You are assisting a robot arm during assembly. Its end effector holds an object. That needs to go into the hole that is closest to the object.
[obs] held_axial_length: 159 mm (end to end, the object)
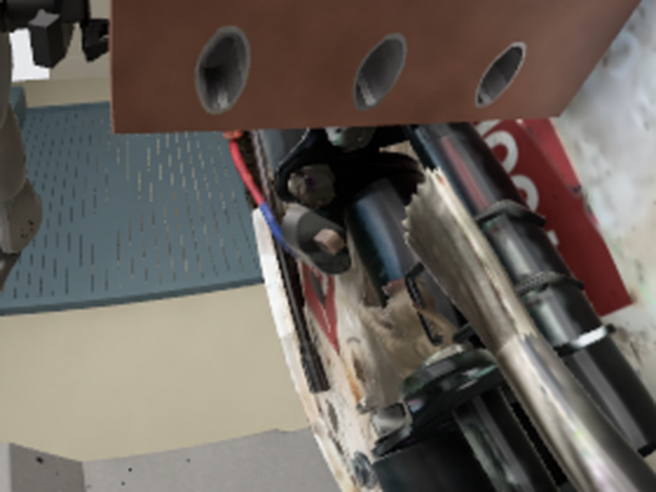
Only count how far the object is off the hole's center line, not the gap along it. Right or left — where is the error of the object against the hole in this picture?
Left
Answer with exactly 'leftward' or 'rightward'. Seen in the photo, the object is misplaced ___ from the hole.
leftward
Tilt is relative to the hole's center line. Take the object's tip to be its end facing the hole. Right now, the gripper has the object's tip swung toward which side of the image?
Left
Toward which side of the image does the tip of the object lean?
Left
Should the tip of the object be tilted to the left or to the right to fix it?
The tip should be tilted to the right.
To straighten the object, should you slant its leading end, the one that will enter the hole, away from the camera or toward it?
toward
